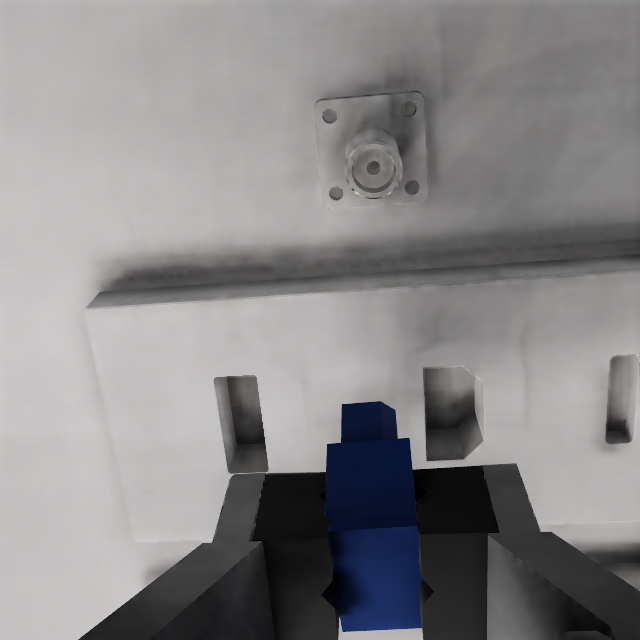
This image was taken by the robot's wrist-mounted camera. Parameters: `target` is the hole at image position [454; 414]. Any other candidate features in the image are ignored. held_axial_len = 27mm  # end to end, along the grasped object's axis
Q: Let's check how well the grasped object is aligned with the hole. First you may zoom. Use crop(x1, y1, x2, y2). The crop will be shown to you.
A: crop(220, 300, 560, 640)
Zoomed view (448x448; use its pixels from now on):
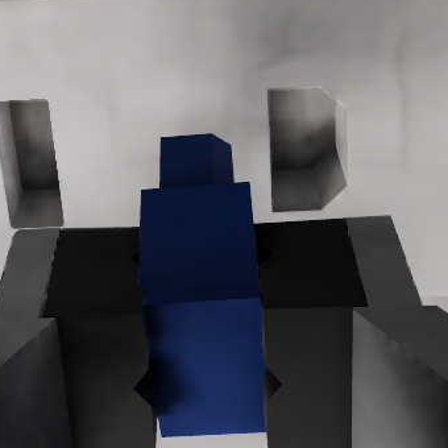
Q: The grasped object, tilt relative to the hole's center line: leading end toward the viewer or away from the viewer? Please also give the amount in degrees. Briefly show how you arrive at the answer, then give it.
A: If it were straight, the grasped object would be seen about 32° from end-on
It's seen about 43° from end-on
Its rear end leans 43 - 32 = 11° away from the viewer, so its leading end points toward the viewer
Answer: toward, 11°
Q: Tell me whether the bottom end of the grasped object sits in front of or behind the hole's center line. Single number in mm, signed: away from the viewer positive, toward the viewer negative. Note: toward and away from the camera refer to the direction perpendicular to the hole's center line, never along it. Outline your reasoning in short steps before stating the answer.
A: Leading end at [201, 186], hole at [308, 150]
Gap along the axis ≈ 11.6 mm
Pushed straight in, it lands at [199, 139]
Its miss has a component of 24.1 px toward the viewer
Scale that way ≈ 6.64 px/mm
Offset = 24.1 / 6.64 = 3.6 mm
Answer: -3.6
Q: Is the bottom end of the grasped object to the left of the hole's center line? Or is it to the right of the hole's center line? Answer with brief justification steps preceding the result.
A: Leading end at [201, 186], hole at [308, 150]
Gap along the axis ≈ 11.6 mm
Pushed straight in, it lands at [199, 139]
Its miss has a component of 106.7 px to the left
Scale that way ≈ 7.61 px/mm
Offset = 106.7 / 7.61 = 14.0 mm
Answer: left
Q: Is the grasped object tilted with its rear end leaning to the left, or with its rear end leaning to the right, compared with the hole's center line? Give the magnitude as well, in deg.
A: left, 1°
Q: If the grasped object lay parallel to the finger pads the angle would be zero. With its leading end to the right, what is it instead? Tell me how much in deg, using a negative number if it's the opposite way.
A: 0
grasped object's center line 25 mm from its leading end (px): [207, 357]
